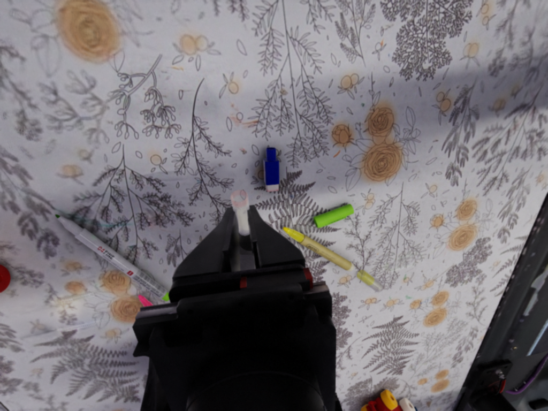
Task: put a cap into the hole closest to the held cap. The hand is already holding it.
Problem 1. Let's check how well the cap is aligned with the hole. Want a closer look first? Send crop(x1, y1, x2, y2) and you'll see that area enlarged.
crop(210, 180, 310, 280)
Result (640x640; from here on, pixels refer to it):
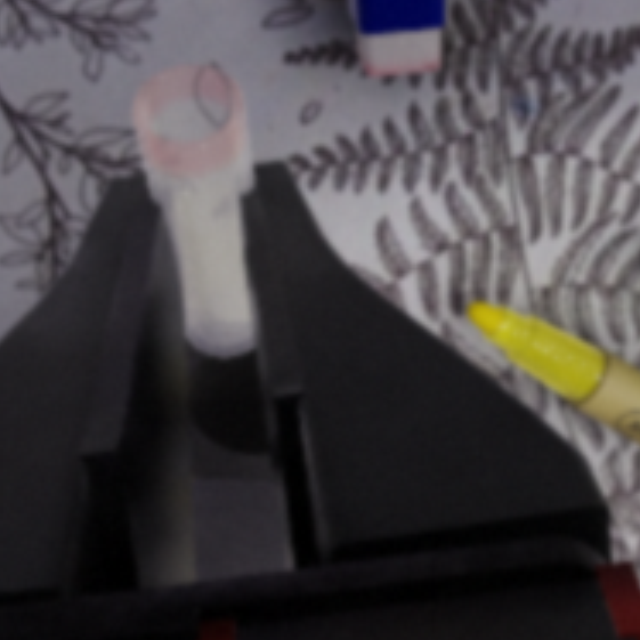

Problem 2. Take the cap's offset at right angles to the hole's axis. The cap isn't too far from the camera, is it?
Yes, it is.

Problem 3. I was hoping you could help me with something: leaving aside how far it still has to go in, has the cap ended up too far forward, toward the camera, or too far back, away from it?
back

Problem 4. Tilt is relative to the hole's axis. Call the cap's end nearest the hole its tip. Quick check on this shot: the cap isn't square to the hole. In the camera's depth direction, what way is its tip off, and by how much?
Away from the camera, 7°

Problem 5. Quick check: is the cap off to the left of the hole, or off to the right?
It's off to the left.

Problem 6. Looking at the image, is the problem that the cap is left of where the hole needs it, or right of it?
It's left of it.

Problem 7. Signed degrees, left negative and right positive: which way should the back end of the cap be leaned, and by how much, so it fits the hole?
+11°

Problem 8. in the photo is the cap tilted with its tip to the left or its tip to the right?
right

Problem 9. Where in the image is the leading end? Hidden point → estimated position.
[227, 319]

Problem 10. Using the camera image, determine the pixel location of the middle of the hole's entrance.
[253, 398]

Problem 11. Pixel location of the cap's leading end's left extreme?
[183, 315]

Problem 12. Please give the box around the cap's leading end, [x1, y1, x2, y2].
[182, 282, 272, 357]

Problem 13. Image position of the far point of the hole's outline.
[262, 346]

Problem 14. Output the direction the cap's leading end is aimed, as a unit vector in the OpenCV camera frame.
[0.01, 0.61, 0.79]

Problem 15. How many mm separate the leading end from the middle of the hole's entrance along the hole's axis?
7.5 mm

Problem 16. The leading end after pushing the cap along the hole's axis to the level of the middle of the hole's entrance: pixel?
[221, 356]

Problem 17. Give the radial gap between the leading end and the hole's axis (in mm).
7.3
